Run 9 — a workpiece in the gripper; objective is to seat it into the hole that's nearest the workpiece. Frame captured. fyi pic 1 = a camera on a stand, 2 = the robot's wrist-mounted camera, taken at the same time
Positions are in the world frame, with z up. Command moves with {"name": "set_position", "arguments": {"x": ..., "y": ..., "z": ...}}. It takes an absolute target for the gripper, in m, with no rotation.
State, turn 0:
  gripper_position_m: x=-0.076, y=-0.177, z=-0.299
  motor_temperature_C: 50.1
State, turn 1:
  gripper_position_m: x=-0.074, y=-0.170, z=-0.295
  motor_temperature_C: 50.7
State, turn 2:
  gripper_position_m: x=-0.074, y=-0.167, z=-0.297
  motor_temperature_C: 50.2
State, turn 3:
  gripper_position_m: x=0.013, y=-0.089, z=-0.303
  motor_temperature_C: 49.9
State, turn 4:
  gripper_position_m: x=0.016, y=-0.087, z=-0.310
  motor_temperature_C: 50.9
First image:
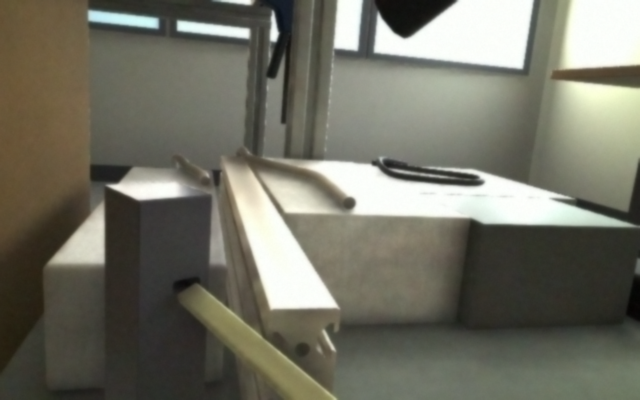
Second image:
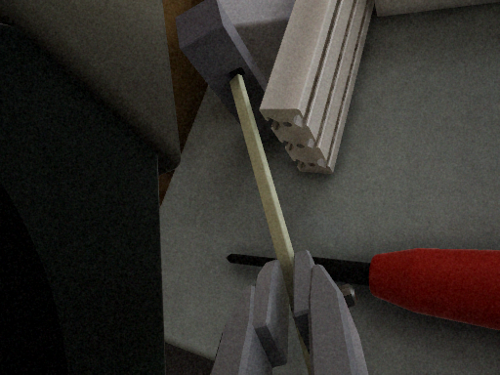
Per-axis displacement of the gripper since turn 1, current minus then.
x=0.090, y=0.083, z=-0.015

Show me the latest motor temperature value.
50.9 C
